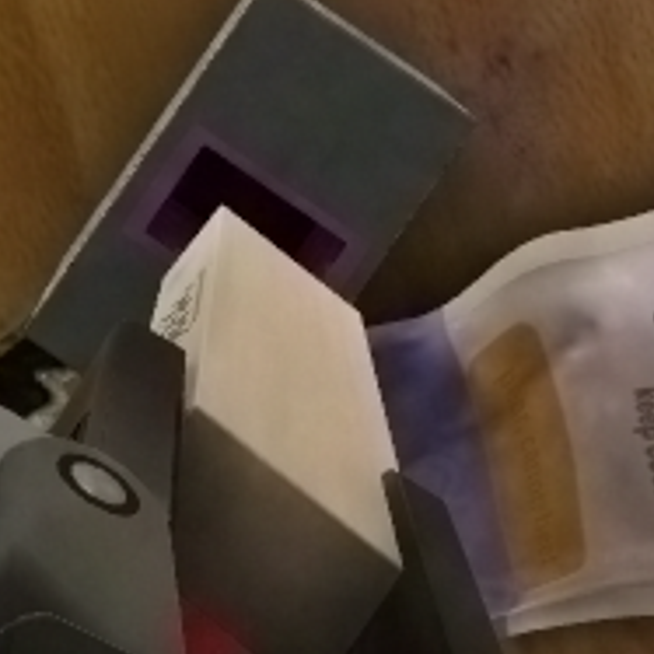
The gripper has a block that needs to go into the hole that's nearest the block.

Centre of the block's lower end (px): [261, 296]
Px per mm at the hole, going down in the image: 6.0
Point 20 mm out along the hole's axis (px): [244, 269]
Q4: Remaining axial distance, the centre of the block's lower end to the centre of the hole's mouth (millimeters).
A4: Unclear from nearly end-on: probably 27 to 50 mm. A look from the side would help.
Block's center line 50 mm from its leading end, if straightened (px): [265, 437]
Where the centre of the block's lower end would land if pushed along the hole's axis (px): [259, 236]
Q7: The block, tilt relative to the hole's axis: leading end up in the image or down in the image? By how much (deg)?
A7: 0°
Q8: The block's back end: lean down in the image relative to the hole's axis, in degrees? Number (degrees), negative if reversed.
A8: 0
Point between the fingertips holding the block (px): [233, 502]
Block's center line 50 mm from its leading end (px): [261, 440]
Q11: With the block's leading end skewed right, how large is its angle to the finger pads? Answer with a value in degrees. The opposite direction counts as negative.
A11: +2
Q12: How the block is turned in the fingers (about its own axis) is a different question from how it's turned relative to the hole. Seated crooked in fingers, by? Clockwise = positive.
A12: +7°
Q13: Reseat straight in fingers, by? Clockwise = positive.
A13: -7°
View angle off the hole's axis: 14°
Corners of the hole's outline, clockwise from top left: [204, 143], [347, 243], [286, 331], [143, 231]
